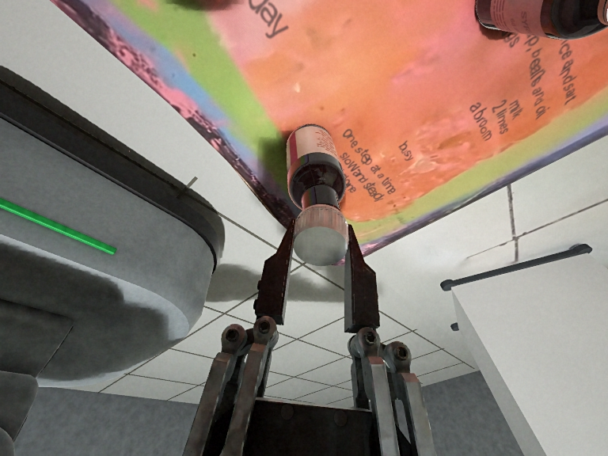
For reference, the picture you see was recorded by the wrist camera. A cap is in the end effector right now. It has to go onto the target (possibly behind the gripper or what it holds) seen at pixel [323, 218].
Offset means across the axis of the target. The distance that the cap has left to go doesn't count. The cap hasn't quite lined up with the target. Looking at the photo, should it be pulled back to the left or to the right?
It should be pulled back to the right.
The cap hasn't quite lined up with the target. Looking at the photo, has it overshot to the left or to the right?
It has overshot to the left.
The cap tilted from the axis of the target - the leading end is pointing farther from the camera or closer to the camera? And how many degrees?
farther, 6 degrees
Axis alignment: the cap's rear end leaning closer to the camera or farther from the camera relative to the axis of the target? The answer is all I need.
closer
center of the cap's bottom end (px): x=321, y=224
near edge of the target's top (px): x=320, y=203
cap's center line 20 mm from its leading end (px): x=320, y=246
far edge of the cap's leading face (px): x=324, y=243
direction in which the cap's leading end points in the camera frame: [0.08, -0.63, 0.78]
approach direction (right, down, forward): [-0.07, -0.69, 0.72]
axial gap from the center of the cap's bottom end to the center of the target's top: 5.9 mm
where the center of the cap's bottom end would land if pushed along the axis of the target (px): x=320, y=218
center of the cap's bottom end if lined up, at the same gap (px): x=324, y=224
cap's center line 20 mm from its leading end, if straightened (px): x=325, y=248
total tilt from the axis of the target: 10 degrees
